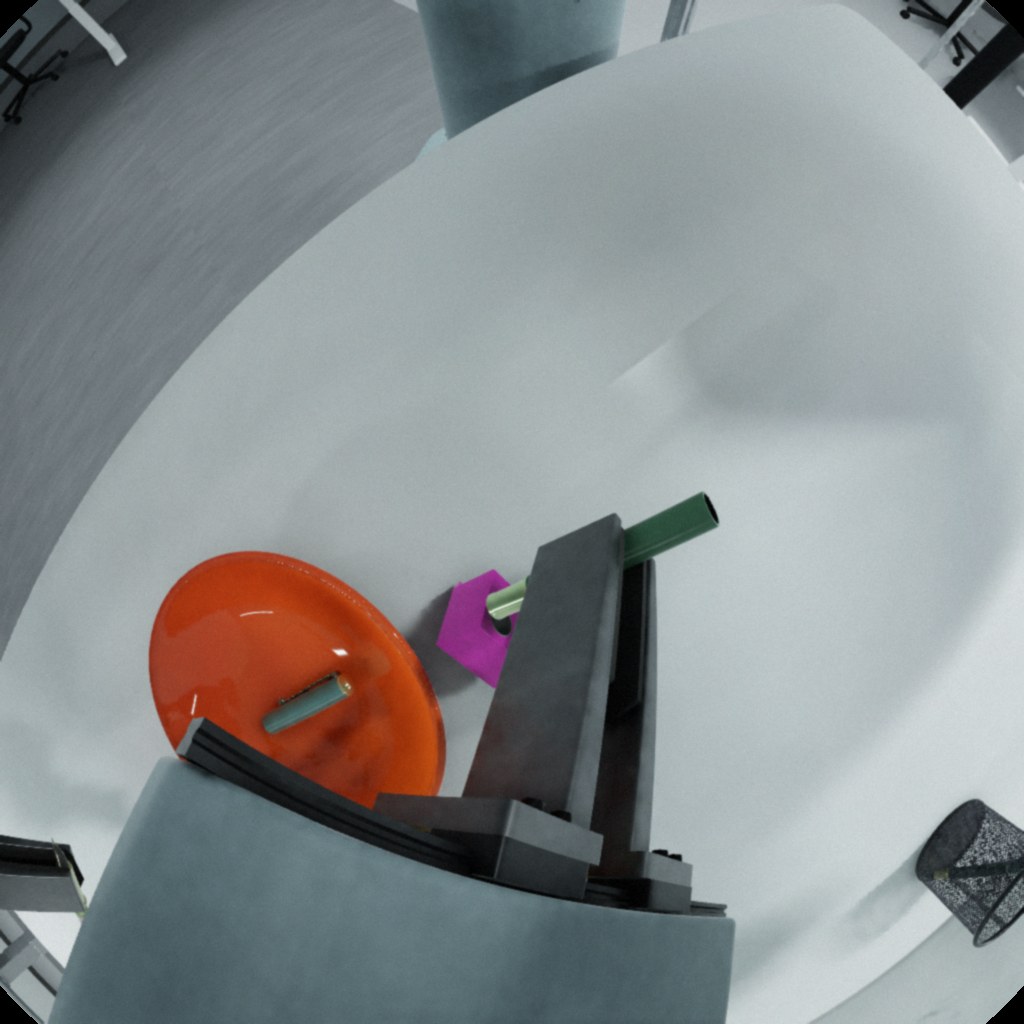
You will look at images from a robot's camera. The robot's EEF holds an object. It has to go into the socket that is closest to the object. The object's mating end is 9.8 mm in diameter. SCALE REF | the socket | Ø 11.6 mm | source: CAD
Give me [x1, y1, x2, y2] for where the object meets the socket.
[430, 550, 540, 660]
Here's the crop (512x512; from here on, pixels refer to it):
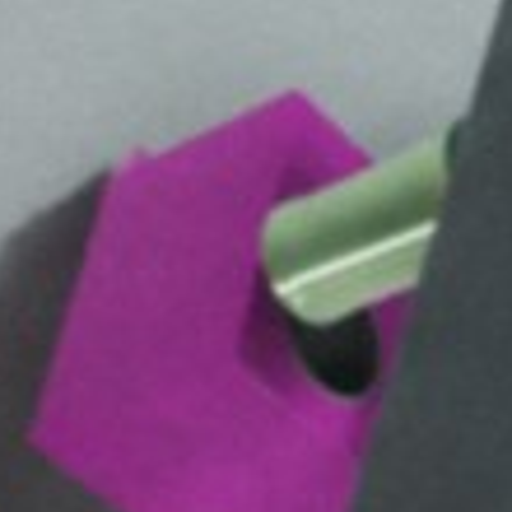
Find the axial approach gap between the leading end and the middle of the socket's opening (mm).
5.4
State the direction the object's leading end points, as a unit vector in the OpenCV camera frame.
[-0.75, 0.42, 0.51]
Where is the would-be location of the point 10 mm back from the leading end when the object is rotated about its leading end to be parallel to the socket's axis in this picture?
[399, 222]
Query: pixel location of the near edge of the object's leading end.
[263, 280]
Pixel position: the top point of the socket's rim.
[305, 264]
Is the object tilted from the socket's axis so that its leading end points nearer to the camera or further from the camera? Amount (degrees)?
2.8° further
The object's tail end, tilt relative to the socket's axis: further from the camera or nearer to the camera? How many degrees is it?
2.8° nearer
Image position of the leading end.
[300, 265]
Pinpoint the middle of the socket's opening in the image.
[333, 329]
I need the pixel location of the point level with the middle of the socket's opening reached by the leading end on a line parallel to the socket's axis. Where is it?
[248, 287]
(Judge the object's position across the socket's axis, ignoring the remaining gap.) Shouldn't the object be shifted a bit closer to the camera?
No
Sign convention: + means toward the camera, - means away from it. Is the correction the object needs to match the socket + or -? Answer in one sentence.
The correction is -.
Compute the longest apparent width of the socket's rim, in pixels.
142
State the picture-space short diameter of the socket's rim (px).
82
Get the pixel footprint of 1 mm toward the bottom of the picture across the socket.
12.1
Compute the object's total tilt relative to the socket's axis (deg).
2.8
